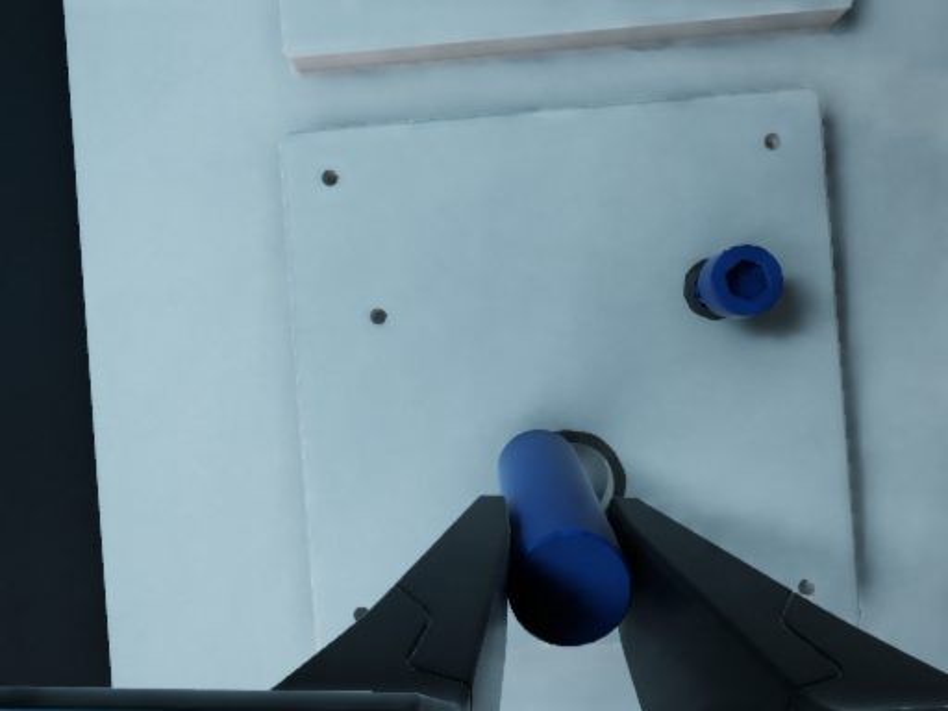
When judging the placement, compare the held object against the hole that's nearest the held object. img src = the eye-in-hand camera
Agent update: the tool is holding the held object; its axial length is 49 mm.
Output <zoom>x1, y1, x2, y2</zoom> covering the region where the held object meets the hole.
<zoom>400, 340, 650, 590</zoom>
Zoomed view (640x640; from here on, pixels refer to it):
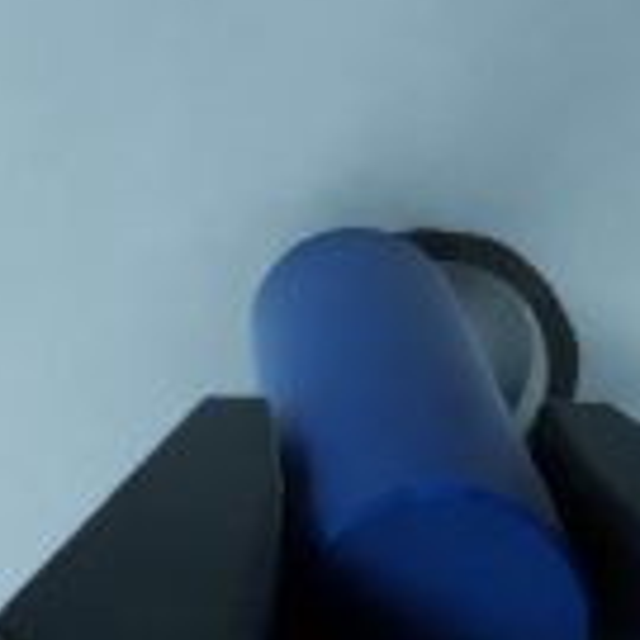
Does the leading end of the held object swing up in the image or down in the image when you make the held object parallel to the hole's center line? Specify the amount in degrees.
9° down
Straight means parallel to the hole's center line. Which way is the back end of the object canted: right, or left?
It's canted right.
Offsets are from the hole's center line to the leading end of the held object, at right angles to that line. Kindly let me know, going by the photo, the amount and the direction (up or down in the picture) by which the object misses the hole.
Up, 4.0 mm
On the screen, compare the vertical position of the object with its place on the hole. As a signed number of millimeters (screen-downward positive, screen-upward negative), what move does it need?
+4.0 mm
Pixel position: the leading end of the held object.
(353, 326)
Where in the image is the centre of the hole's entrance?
(440, 368)
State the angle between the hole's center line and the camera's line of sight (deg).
12
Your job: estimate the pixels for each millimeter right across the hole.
12.6
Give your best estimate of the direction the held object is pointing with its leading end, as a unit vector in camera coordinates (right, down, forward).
[0.01, -0.15, 0.99]
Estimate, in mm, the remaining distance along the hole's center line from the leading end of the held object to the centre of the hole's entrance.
Hard to tell when looking along the axis: probably 0 to 9 mm. A look from the side would help.
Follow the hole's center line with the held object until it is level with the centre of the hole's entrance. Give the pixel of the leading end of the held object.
(350, 316)
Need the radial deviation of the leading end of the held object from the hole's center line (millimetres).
8.2
